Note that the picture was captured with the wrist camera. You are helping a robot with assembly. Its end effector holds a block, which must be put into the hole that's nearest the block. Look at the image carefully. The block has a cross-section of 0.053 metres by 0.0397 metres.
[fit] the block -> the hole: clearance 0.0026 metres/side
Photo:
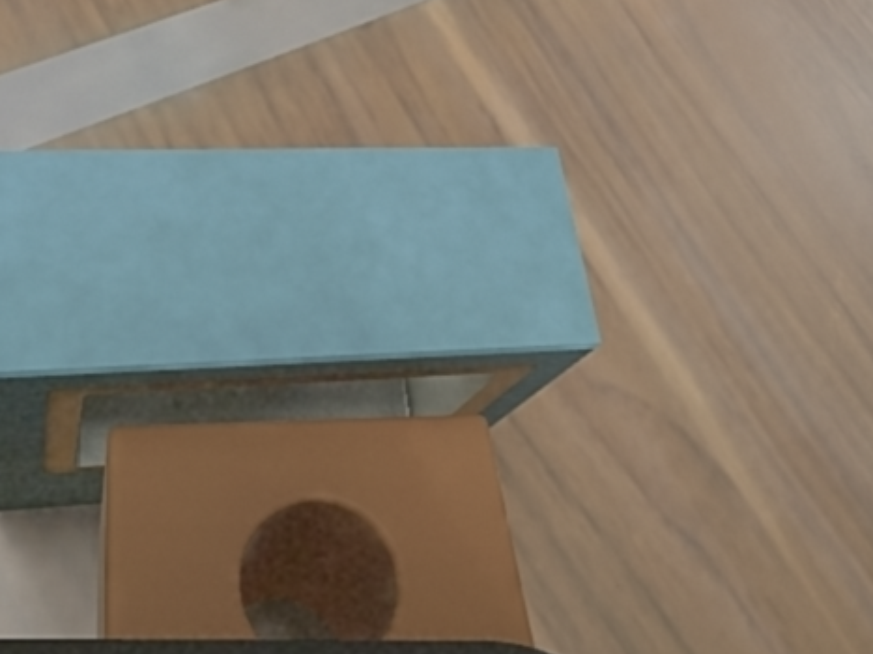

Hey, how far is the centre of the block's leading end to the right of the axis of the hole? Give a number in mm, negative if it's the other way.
0.9
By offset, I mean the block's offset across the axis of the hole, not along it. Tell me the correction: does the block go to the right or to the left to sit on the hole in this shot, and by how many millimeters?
To the left, 0.9 millimeters
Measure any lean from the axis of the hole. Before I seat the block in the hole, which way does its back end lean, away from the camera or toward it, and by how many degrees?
Toward the camera, by 12 degrees.
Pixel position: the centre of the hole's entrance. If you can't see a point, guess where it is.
[273, 423]
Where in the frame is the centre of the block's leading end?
[283, 476]
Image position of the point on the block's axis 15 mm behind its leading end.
[292, 582]
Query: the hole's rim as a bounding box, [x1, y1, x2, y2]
[73, 372, 500, 467]
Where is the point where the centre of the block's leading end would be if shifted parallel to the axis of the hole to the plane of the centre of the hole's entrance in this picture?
[279, 423]
